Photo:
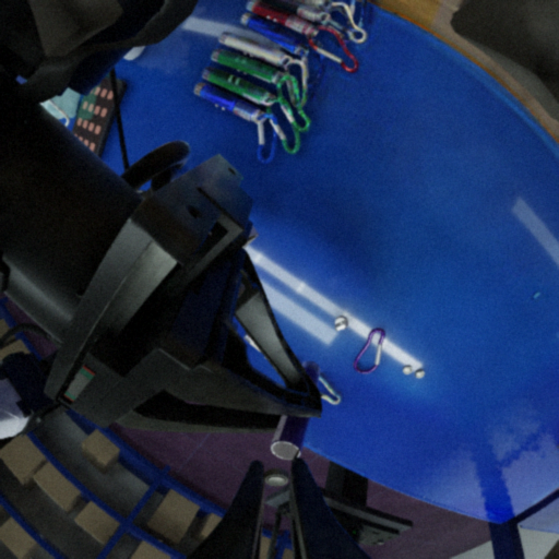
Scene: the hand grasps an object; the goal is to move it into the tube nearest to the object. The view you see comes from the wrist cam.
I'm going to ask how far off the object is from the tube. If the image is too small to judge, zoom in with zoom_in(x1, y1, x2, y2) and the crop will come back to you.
zoom_in(220, 400, 330, 510)
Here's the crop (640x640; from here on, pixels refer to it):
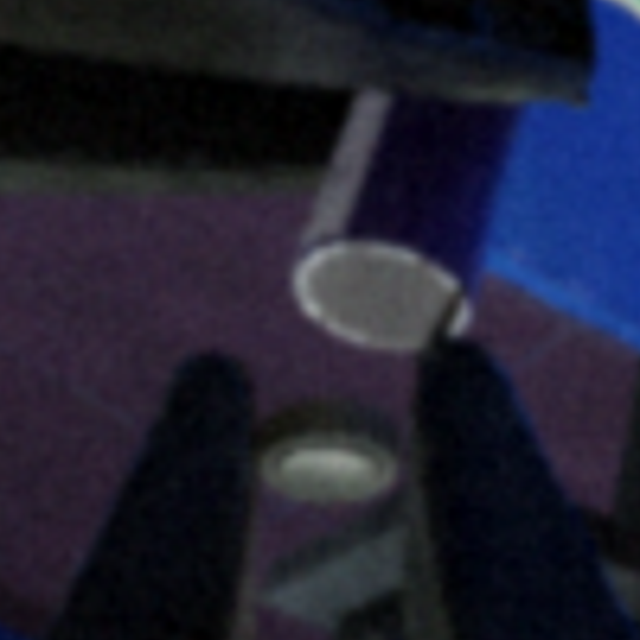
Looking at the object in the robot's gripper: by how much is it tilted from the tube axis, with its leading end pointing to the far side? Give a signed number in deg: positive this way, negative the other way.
4.4
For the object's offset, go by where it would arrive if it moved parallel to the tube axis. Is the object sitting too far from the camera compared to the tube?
No
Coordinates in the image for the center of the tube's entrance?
[381, 297]
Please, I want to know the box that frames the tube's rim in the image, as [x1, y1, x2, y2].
[305, 249, 457, 342]
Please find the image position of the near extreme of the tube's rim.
[395, 254]
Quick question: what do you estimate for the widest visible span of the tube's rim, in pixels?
156 px
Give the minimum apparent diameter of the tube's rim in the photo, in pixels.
87 px
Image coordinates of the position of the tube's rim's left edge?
[305, 274]
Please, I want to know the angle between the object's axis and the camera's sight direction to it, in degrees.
55.5°
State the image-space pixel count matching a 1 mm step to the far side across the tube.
8.1
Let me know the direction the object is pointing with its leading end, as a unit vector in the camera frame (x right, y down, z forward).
[0.01, -0.27, 0.96]
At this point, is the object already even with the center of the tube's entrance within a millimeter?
no
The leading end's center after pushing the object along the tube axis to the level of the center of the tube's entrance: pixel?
[381, 284]
